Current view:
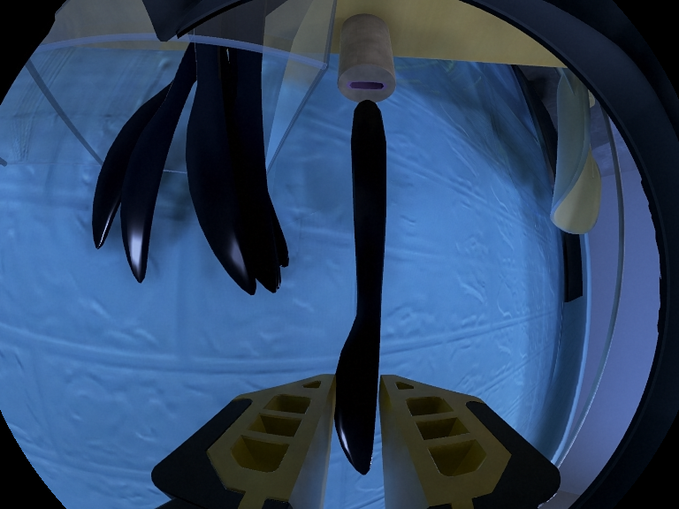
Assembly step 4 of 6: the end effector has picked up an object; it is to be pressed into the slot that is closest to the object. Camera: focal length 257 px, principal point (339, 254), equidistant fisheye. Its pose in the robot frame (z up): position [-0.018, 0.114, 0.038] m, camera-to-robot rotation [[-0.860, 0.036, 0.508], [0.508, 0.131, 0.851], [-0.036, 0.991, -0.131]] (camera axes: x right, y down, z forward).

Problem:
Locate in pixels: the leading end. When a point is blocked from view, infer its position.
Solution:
(367, 101)
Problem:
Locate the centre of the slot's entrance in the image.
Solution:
(366, 85)
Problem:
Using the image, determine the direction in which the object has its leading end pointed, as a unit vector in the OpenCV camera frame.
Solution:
[0.04, -1.00, 0.06]
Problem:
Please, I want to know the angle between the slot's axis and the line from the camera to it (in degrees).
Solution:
44.8
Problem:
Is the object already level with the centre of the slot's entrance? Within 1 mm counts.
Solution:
No
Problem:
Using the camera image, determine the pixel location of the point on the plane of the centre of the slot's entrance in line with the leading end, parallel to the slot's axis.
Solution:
(366, 77)
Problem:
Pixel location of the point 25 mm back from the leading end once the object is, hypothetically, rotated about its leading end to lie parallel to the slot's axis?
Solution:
(368, 149)
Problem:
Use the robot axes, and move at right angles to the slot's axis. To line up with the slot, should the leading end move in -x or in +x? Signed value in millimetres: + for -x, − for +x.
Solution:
-2.4
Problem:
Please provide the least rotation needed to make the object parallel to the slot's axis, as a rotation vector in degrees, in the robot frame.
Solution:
[4, -2, 0]
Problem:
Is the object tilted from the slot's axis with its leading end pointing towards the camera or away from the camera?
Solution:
Towards
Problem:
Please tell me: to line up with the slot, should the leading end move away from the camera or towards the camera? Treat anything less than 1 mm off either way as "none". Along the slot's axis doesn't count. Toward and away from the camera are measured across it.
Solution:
Away
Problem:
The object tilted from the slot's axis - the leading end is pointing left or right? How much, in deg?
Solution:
0.6 degrees right
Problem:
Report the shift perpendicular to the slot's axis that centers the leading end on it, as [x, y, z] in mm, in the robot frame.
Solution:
[2.4, 4.9, 0.0]
